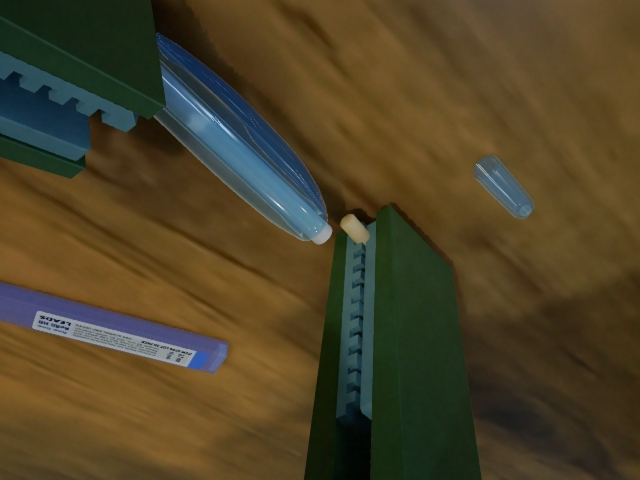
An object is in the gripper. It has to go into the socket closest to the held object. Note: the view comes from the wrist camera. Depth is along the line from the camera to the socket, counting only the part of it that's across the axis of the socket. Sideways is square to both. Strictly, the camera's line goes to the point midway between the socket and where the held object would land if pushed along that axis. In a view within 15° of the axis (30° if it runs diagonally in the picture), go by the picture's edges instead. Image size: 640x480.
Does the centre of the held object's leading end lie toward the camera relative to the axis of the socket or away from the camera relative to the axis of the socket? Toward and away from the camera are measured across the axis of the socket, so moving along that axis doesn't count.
Away
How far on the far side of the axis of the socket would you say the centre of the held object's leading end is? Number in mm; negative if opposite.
8
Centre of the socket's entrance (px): [323, 235]
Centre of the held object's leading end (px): [346, 219]
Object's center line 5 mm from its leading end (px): [360, 235]
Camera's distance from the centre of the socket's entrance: 13.9 cm
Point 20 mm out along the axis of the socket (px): [386, 293]
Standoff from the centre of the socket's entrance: 6 mm
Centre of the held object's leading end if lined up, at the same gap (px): [342, 253]
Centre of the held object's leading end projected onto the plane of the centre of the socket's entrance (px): [328, 202]
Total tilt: 6°
